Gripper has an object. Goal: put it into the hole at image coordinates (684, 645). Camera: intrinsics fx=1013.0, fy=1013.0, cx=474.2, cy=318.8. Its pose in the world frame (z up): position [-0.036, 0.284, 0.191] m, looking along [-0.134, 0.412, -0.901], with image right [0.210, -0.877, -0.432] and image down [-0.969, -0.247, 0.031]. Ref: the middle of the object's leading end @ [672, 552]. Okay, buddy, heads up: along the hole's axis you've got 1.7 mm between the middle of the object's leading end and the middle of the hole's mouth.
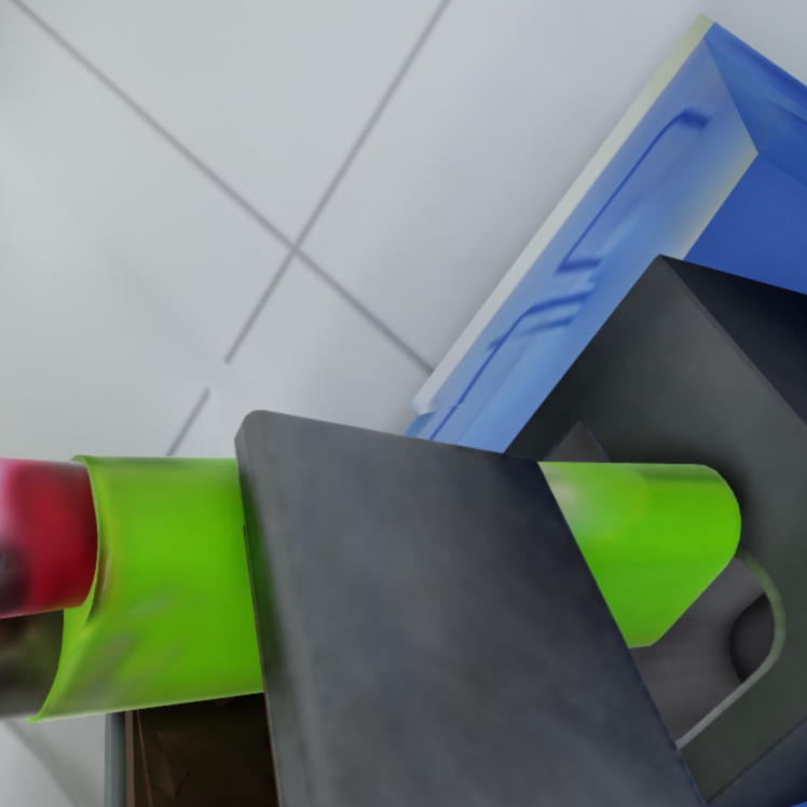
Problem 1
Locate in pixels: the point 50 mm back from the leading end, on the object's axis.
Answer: [297, 572]
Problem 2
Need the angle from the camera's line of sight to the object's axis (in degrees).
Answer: 41 degrees
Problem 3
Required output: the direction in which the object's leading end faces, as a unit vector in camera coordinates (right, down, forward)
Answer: [0.79, 0.11, 0.61]
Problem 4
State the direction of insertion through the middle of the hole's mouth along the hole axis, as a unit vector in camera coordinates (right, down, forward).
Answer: [0.75, 0.13, 0.65]
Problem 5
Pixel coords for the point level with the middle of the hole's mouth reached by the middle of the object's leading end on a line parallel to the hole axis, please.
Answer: [680, 552]
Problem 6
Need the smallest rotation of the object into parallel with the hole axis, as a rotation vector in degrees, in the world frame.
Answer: [3, 2, -1]
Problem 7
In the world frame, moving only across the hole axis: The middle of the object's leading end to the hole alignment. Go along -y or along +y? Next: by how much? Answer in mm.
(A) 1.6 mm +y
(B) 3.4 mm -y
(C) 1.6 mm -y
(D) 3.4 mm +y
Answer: B
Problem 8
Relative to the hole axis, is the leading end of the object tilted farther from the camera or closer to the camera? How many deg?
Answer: Closer, 4 degrees
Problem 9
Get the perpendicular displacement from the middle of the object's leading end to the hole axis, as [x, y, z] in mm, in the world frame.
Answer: [-10.0, -3.4, 2.2]
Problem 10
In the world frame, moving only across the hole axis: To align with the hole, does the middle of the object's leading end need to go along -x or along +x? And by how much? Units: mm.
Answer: -x, 10.0 mm
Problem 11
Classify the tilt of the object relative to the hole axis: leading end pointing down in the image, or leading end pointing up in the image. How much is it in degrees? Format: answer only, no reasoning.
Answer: 0 degrees
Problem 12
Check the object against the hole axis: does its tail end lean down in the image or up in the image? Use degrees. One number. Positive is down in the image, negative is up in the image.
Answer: 0
